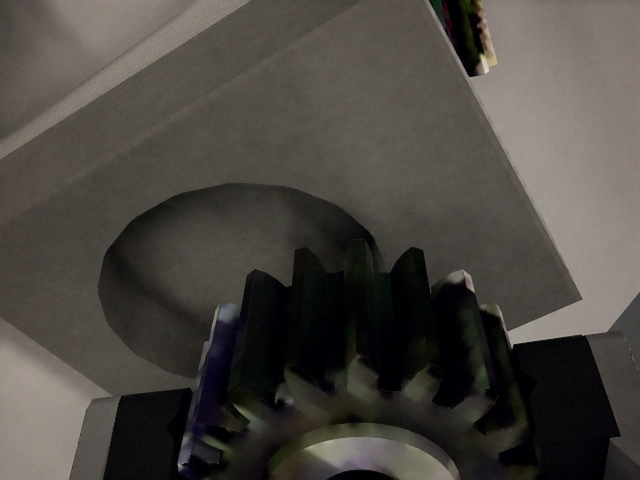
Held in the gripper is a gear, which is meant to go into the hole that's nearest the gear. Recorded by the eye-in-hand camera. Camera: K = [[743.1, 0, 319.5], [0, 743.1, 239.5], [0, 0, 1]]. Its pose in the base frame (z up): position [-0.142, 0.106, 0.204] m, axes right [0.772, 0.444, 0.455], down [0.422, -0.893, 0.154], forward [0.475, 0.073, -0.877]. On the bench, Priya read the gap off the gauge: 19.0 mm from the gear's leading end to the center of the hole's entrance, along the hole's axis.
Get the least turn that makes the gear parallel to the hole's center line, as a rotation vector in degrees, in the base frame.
[2, 8, 6]
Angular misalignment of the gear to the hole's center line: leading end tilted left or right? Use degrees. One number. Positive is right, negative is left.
6.0
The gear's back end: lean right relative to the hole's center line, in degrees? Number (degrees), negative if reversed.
-6.0
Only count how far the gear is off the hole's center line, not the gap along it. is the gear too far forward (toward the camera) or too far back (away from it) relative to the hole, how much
too far forward, 1 mm
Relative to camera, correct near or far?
Far
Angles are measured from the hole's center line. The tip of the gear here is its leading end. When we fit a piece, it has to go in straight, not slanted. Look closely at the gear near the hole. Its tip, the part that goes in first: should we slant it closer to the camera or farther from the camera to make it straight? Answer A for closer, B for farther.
A
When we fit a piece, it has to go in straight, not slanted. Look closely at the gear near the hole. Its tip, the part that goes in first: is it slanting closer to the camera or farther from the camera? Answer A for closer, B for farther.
B
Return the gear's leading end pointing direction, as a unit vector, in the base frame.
[0.17, 0.57, -0.80]
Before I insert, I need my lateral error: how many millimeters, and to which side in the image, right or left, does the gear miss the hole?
18 mm, right
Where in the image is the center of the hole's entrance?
[245, 296]
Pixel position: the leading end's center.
[356, 365]
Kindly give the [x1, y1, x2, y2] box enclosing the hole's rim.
[97, 183, 386, 384]
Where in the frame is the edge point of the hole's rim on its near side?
[228, 183]
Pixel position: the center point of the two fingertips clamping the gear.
[352, 380]
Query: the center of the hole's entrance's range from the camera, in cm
13.8 cm
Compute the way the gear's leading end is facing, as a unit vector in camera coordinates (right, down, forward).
[0.02, -0.56, 0.83]
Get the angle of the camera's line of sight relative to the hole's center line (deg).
46.2
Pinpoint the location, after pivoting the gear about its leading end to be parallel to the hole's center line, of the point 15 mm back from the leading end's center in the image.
[369, 444]
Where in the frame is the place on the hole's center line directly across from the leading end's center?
[247, 379]
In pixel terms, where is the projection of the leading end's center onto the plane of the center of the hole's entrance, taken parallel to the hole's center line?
[343, 283]
